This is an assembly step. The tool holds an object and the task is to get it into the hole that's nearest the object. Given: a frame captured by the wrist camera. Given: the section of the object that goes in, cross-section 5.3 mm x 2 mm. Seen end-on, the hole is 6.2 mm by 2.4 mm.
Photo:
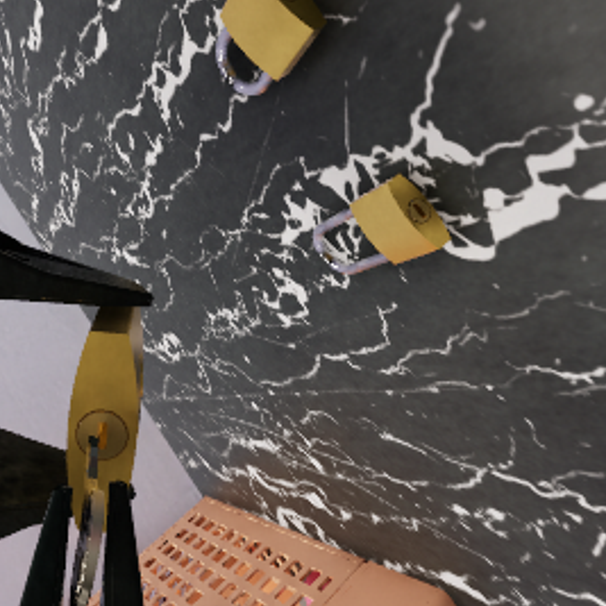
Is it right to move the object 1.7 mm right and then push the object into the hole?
No. Tilt the object's tail end 6 degrees left and 5 degrees towards the camera, pivoting on its leading end. Twist it 7 degrees counterclockwise, as seen from its tail end. Then make that move, and slide it straight in.
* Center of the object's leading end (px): (92, 439)
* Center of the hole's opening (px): (101, 435)
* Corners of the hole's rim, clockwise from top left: (97, 421), (107, 422), (106, 449), (95, 448)
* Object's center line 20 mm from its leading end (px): (89, 500)
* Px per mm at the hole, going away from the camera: 4.3
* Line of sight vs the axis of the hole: 26 degrees
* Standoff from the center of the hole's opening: 3.0 mm
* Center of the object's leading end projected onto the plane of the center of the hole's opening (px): (94, 433)
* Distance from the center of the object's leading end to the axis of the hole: 1.7 mm
